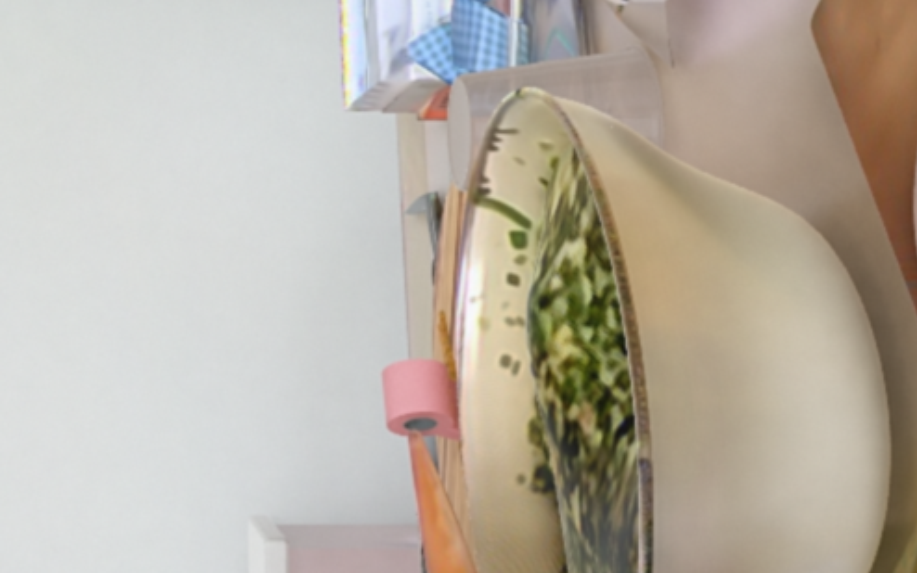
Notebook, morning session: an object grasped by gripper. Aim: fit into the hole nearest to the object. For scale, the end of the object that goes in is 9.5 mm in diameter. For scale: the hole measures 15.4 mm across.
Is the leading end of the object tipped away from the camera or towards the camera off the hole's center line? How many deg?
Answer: 3 deg towards
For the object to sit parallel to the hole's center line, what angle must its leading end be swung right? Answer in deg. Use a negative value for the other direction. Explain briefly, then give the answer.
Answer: Leading end at [413, 430]
50 mm back along its center line: [439, 527]
If it were straight, that would be at [423, 528]
The difference has a component of 15.5 px right
At about 2.1 px/mm, that's 15.5 / 2.1 = 7.4 mm
Its rear end leans asin(7.4 / 50) = 9° that way, so its leading end points left
Answer: 9
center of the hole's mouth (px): [420, 424]
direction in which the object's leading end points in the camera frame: [-0.15, -0.83, 0.53]
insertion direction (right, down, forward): [0.00, -0.83, 0.55]
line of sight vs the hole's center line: 68 deg
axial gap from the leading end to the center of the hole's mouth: 3.1 mm
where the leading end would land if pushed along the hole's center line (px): [412, 424]
